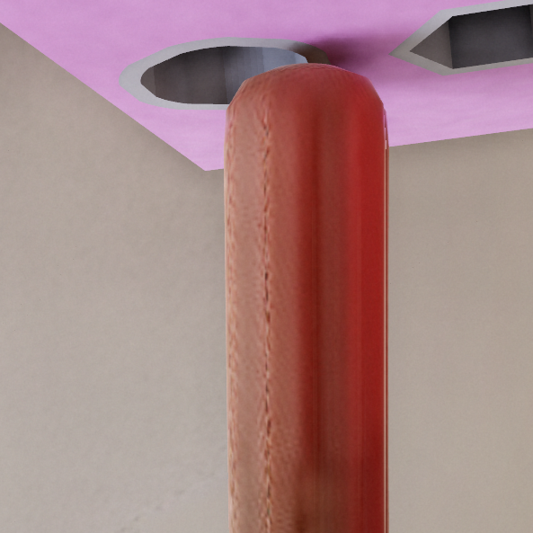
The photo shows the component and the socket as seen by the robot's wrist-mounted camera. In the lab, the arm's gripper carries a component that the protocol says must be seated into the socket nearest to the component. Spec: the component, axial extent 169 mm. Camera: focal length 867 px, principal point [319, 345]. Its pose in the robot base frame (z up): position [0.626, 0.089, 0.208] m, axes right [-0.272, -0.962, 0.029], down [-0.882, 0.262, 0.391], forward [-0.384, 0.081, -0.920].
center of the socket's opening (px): [227, 78]
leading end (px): [307, 67]
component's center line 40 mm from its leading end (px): [309, 432]
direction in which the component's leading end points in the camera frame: [-0.01, -1.00, -0.07]
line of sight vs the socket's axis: 71.3°
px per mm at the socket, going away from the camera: 3.0
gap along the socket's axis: 0.9 mm
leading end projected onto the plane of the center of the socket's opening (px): [306, 59]

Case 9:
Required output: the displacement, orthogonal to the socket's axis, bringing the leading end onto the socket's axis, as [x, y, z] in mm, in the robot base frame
[0.2, 9.1, -3.3]

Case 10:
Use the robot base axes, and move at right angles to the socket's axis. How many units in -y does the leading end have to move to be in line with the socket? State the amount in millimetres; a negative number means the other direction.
-9.1

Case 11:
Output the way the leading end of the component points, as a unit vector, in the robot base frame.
[0.91, -0.26, -0.32]

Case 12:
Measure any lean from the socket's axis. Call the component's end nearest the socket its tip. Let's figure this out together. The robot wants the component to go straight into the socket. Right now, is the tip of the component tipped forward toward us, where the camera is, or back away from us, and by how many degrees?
Forward toward us, 5.6 degrees.

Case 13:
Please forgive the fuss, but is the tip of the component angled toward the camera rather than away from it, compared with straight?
Yes

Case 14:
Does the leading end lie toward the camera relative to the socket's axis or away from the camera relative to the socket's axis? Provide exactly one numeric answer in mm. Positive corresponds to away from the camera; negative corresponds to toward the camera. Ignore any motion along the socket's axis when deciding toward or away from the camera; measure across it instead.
-4.0

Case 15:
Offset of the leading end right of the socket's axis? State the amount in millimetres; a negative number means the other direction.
8.8

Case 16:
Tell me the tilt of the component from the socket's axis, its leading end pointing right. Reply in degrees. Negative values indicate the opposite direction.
4.8
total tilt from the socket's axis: 7.4°
